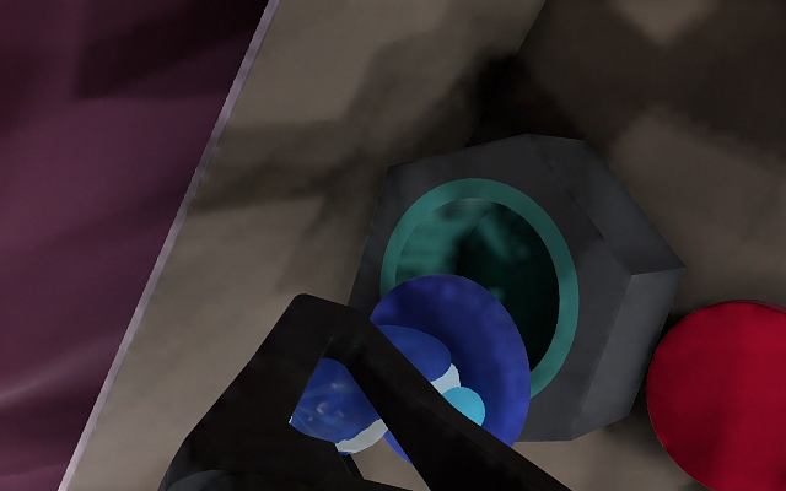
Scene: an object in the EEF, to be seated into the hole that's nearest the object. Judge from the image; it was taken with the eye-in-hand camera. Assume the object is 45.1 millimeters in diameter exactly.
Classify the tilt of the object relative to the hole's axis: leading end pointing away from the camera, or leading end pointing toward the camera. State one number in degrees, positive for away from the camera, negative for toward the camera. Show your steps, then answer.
If it were straight, the object would be seen about 35° from end-on
It's seen about 40° from end-on
Its rear end leans 40 - 35 = 5° away from the camera, so its leading end points toward the camera
Final answer: -5
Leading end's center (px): [449, 372]
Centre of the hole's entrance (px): [472, 295]
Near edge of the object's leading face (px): [529, 359]
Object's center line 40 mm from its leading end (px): [320, 402]
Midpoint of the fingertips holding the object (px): [309, 357]
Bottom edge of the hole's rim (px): [491, 391]
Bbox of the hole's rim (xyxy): [394, 198, 559, 391]
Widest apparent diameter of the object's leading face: 200 px
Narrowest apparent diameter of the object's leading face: 151 px
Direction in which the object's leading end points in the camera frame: [0.67, -0.05, 0.74]
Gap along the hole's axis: 13.8 mm
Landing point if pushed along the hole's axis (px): [481, 364]
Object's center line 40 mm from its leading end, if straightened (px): [334, 400]
